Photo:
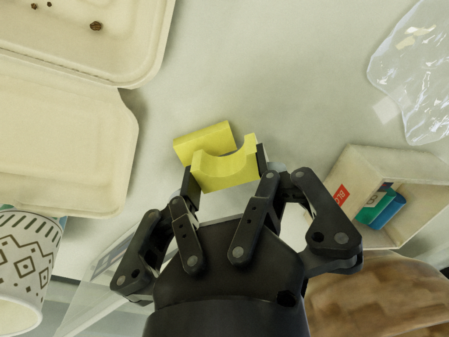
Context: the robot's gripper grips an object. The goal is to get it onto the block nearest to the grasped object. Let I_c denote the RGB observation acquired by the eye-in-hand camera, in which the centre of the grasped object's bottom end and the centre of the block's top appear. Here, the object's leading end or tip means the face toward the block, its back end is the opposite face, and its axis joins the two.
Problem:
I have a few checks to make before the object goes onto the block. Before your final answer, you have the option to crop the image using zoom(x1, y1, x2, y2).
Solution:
zoom(100, 40, 300, 240)
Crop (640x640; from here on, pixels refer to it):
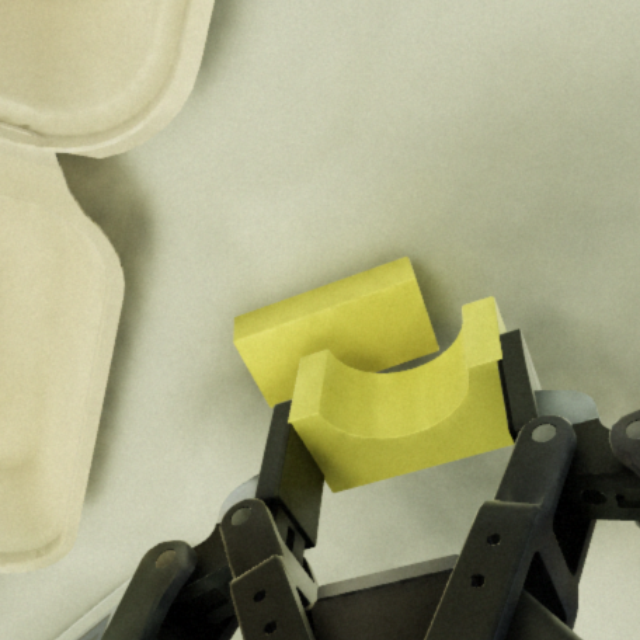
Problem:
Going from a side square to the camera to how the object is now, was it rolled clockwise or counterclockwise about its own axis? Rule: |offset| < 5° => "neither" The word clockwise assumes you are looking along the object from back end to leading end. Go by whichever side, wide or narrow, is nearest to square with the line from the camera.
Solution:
Counterclockwise
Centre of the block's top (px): (339, 346)
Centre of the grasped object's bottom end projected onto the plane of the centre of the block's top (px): (401, 330)
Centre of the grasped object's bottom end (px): (411, 365)
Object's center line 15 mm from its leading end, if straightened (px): (420, 396)
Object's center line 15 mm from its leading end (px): (411, 397)
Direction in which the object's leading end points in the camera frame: [0.02, -0.64, 0.77]
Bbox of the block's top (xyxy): [231, 276, 441, 410]
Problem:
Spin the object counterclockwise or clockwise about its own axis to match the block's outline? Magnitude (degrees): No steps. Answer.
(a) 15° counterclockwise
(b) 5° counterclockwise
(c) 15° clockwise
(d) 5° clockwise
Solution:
d
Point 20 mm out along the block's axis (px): (345, 385)
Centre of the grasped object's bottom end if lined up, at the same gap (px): (345, 383)
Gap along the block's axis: 19 mm
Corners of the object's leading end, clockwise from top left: (299, 357), (493, 294), (522, 373), (340, 427)
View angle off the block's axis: 35°
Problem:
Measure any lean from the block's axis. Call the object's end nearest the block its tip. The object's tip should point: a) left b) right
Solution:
a
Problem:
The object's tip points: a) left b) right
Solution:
b
